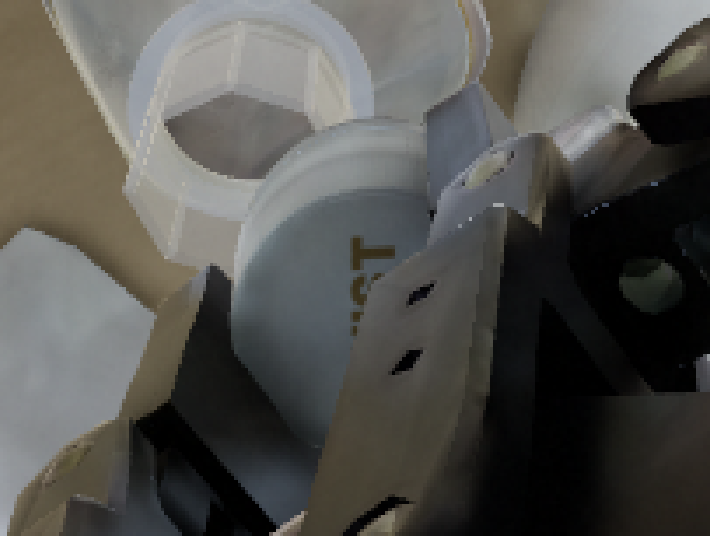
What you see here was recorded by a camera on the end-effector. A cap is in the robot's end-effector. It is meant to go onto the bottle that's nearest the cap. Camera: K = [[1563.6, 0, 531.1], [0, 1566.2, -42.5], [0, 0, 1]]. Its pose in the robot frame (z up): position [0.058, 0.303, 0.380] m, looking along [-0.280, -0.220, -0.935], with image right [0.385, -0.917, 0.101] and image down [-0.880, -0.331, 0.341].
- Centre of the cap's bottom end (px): (373, 251)
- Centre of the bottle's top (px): (240, 184)
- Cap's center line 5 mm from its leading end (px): (373, 266)
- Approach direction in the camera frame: [-0.10, -0.34, 0.93]
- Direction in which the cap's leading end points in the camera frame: [-0.10, -0.16, 0.98]
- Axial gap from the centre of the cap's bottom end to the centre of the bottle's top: 5.9 mm
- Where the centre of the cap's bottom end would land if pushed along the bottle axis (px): (373, 225)
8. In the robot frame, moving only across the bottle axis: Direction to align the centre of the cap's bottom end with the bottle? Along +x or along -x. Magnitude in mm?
0.0 mm
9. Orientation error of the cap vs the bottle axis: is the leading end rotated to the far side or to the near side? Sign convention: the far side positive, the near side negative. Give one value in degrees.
+11
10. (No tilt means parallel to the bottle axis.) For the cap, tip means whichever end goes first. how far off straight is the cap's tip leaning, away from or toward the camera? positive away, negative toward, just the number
+11°
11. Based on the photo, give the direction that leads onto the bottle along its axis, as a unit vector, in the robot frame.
[0.00, 0.00, -1.00]
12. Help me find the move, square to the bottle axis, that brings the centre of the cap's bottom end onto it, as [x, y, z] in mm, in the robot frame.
[0.0, 16.6, 0.0]
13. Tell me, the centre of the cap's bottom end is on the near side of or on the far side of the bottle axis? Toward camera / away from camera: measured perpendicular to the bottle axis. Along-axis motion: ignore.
Far side
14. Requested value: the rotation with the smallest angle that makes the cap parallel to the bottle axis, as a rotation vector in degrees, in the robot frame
[4, -10, 0]
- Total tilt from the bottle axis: 11°
